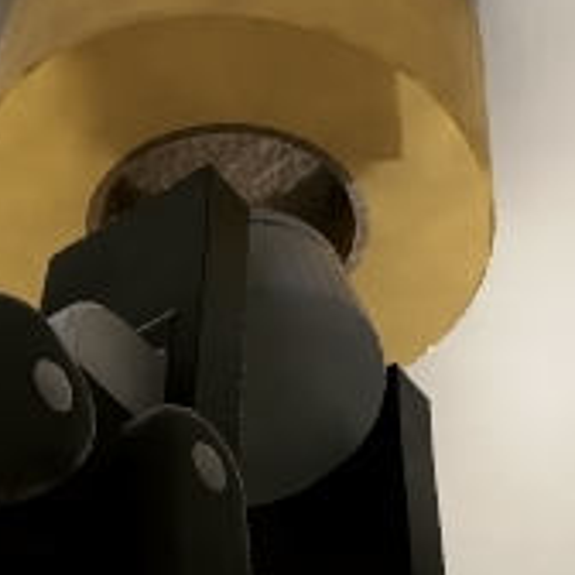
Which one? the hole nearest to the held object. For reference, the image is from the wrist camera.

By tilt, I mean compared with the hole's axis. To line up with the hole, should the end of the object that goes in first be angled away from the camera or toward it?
toward
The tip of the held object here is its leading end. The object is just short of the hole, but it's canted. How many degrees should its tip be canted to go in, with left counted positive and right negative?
-14.1°
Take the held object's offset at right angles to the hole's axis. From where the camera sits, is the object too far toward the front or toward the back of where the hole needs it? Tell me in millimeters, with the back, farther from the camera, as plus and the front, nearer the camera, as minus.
-0.9 mm
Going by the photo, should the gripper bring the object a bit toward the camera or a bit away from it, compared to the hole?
A bit away from the camera, 0.9 mm.
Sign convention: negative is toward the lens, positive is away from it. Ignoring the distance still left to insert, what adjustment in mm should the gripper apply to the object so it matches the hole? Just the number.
0.9
